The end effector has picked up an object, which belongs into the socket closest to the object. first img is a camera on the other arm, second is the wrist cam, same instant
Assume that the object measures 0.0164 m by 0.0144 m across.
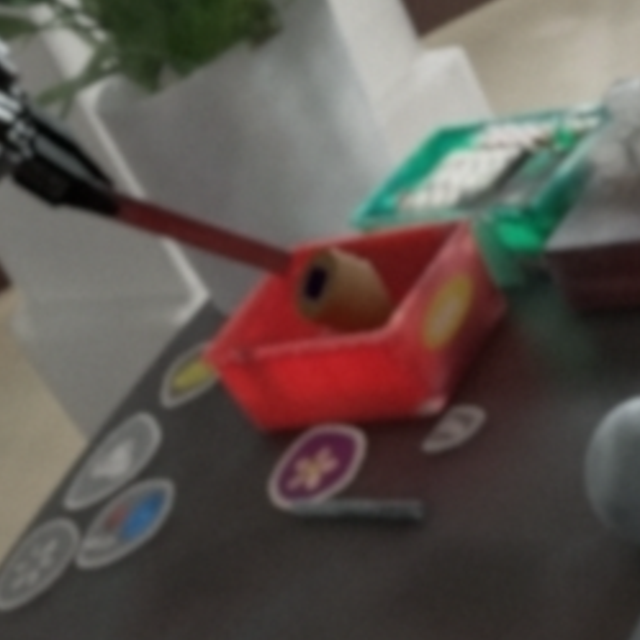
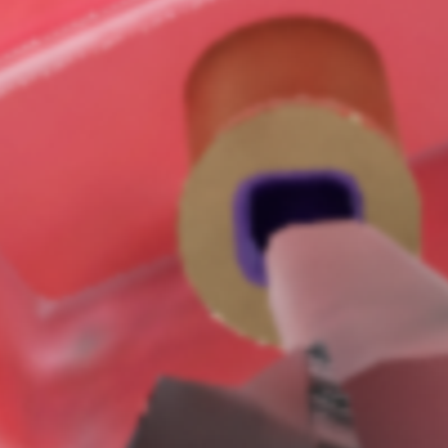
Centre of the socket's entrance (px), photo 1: (315, 283)
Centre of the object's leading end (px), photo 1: (285, 262)
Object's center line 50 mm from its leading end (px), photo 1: (203, 235)
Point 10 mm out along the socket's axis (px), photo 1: (300, 277)
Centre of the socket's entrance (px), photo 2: (299, 228)
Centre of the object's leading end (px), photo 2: (325, 273)
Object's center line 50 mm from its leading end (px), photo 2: (358, 319)
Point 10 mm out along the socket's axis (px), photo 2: (298, 237)
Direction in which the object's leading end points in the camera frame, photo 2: [-0.15, -0.05, 0.99]
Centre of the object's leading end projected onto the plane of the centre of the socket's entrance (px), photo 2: (325, 252)
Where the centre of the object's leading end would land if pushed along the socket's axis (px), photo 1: (314, 274)

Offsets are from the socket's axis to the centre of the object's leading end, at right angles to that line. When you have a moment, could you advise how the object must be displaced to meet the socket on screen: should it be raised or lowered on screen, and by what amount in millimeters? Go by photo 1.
Lowered, 4 mm

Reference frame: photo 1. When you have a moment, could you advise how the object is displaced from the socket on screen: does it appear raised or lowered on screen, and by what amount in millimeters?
Raised, 4 mm

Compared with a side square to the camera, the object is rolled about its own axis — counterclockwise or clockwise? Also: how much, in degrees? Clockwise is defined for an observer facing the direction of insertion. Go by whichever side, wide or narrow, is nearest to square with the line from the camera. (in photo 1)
Can't tell exactly from this view: somewhere between 5 degrees clockwise and 31 degrees counterclockwise. A closer look or another angle would help.

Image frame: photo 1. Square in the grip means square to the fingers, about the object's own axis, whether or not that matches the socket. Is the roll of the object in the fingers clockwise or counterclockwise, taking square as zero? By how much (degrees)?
Counterclockwise, 28 degrees

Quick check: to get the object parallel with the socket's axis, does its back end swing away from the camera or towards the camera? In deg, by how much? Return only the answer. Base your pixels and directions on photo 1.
Towards, 4 degrees

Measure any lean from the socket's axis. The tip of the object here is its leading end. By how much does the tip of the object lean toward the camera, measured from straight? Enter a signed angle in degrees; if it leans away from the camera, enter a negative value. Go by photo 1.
4°

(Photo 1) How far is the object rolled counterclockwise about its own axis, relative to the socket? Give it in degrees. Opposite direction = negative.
+1

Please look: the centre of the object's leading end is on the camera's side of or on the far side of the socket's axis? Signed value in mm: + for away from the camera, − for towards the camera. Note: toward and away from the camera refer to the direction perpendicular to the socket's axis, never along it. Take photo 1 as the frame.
+4

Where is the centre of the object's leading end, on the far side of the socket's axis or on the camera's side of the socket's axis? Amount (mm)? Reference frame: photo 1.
Far side, 4 mm
